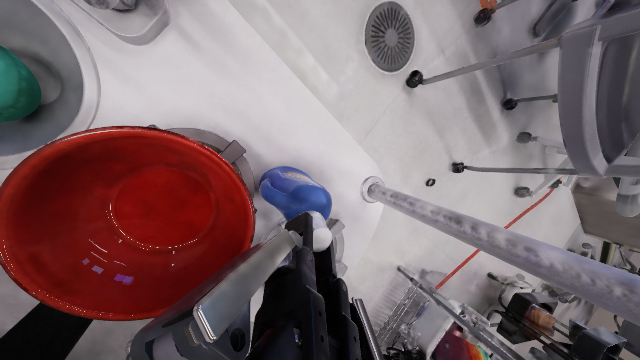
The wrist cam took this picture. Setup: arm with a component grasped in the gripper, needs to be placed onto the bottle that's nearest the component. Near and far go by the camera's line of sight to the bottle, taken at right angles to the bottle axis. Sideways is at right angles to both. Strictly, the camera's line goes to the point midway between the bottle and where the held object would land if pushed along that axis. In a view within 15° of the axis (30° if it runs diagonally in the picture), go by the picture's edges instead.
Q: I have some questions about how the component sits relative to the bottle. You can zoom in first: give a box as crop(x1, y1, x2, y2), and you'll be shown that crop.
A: crop(260, 170, 360, 270)
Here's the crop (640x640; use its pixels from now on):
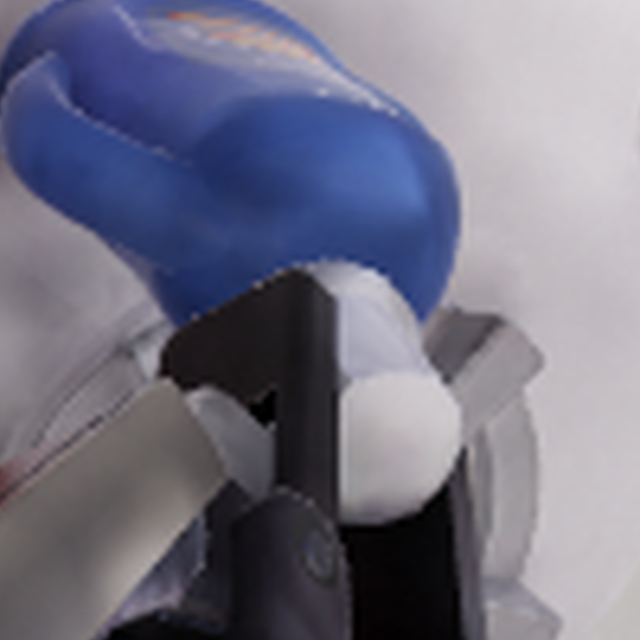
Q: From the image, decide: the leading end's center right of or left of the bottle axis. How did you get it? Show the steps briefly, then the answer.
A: Leading end at (315, 354), bottle at (347, 274)
Gap along the axis ≈ 14.4 mm
Pushed straight on, it lands at (280, 310)
Its miss has a component of 74.3 px left
Scale that way ≈ 7.32 px/mm
Offset = 74.3 / 7.32 = 10.2 mm
Final answer: left
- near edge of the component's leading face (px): (255, 289)
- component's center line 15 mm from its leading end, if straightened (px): (358, 408)
